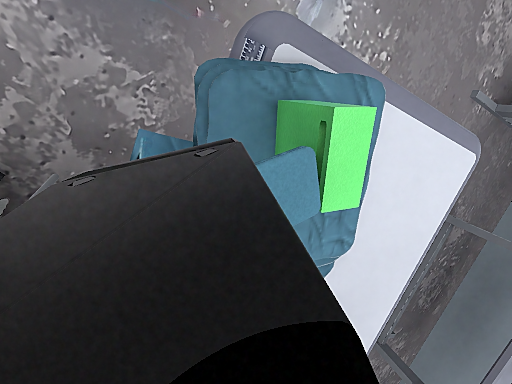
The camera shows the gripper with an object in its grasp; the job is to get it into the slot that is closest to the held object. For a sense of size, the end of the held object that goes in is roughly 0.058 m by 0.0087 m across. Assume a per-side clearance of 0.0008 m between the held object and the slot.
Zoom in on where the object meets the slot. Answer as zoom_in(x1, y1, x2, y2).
zoom_in(230, 80, 410, 260)
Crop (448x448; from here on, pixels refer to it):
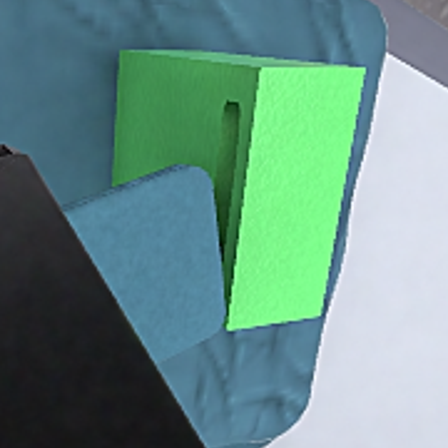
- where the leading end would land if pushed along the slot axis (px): (236, 244)
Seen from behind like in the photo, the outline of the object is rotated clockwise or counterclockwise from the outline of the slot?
counterclockwise
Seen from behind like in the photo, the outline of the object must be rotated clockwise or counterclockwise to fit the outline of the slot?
clockwise
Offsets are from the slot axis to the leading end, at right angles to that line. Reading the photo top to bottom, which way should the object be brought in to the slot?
Toward the top
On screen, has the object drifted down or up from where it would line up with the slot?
Down
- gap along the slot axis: 8.9 mm
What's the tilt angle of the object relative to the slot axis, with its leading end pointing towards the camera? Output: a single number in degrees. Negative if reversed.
-4
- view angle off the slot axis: 56°
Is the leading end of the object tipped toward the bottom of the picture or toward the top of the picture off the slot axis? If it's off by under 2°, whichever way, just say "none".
up
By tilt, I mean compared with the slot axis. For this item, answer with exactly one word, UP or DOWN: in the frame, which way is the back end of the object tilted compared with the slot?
DOWN
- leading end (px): (212, 247)
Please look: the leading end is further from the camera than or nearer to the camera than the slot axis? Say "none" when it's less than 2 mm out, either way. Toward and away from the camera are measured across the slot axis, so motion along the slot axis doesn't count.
nearer
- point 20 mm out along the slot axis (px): (168, 199)
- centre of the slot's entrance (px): (222, 195)
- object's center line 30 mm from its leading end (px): (134, 280)
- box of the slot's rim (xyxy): [206, 100, 239, 282]
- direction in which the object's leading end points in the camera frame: [0.86, -0.35, 0.38]
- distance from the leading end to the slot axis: 17.1 mm
